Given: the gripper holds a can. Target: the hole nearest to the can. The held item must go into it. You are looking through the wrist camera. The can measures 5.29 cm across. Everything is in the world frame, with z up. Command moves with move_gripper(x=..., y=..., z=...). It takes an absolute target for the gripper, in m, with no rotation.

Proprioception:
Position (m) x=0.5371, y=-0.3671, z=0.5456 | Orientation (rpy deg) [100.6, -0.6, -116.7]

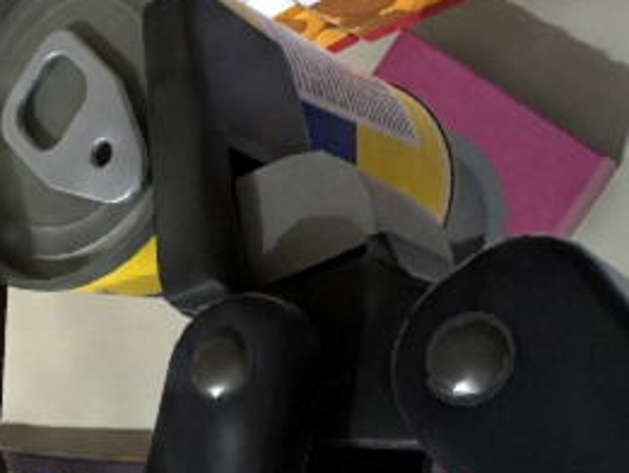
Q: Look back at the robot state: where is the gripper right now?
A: x=0.5371, y=-0.3671, z=0.5456
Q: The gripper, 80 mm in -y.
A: move_gripper(x=0.5371, y=-0.4471, z=0.5456)
